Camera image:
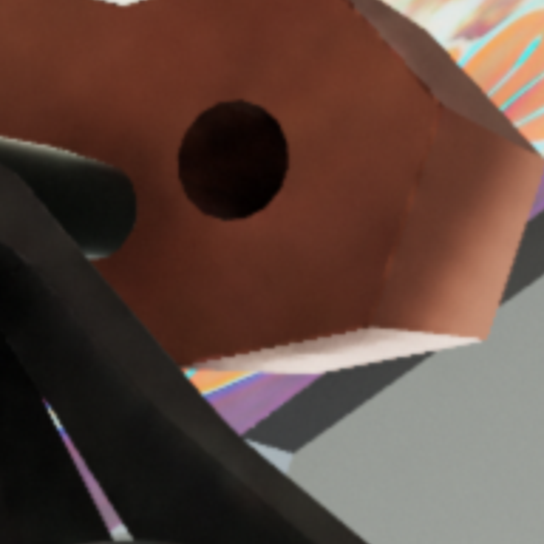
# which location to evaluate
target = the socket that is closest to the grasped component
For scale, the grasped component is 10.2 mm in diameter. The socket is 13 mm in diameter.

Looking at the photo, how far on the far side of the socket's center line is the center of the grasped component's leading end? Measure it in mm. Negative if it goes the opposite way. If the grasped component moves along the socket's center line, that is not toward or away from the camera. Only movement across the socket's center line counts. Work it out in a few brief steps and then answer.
Leading end at (116, 214), socket at (232, 160)
Gap along the axis ≈ 15.3 mm
Pushed straight in, it lands at (182, 227)
Its miss has a component of 31.9 px away from the camera
Scale that way ≈ 8.29 px/mm
Offset = 31.9 / 8.29 = 3.8 mm
Answer: +3.8
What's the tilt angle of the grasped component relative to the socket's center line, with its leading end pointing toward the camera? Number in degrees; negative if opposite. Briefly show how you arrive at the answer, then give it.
If it were straight, the grasped component would be seen about 29° from end-on
It's seen about 46° from end-on
Its tail end leans 46 - 29 = 17° away from the camera, so its leading end points toward the camera
Answer: +17
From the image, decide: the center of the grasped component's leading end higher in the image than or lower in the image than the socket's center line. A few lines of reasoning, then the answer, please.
Leading end at (116, 214), socket at (232, 160)
Gap along the axis ≈ 15.3 mm
Pushed straight in, it lands at (182, 227)
Its miss has a component of 78.0 px down in the image
Scale that way ≈ 9.21 px/mm
Offset = 78.0 / 9.21 = 8.5 mm
Answer: Lower
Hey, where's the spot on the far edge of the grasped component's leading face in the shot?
(88, 206)
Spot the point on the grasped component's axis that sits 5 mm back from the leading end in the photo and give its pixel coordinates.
(80, 207)
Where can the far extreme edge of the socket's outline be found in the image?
(179, 147)
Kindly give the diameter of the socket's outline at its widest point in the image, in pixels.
122 px
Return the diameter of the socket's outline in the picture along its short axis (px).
108 px
